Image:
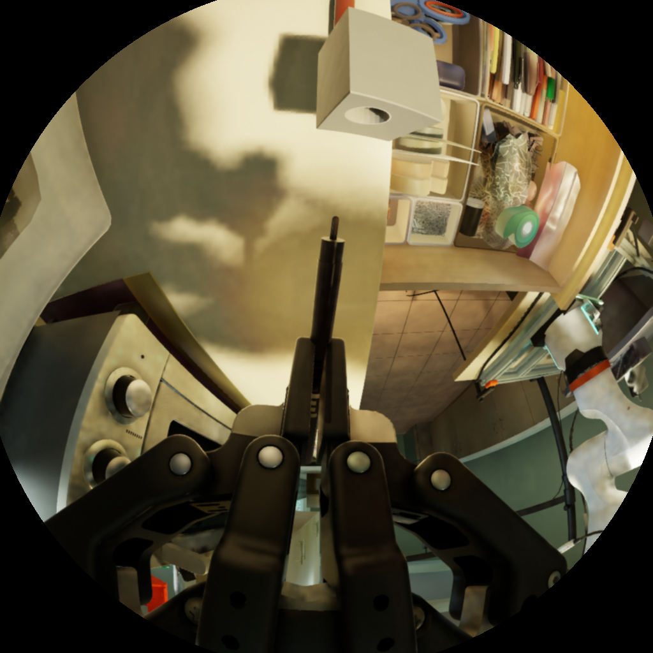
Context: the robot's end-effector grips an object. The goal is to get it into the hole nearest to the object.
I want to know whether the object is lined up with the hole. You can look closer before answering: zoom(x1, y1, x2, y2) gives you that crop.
zoom(190, 40, 500, 350)
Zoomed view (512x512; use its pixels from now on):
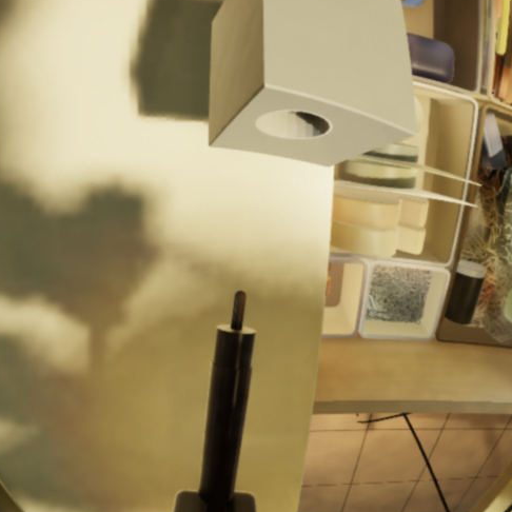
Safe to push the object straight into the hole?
Not yet. Swing the object's tail end 6 degrees right and 6 degrees to the near side, pivoting on its leading end. Move the object 8 mm right and 5 mm to the far side. Then guide it straight in.
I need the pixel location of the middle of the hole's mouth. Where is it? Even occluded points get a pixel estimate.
(294, 125)
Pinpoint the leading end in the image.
(241, 290)
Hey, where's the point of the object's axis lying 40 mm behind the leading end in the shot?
(215, 497)
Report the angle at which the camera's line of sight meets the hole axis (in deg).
65 degrees
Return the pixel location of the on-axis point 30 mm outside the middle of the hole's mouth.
(291, 285)
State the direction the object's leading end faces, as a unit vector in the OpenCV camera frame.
[0.11, -0.84, -0.53]
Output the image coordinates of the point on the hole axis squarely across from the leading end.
(291, 292)
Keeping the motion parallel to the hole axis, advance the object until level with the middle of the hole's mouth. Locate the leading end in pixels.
(244, 112)
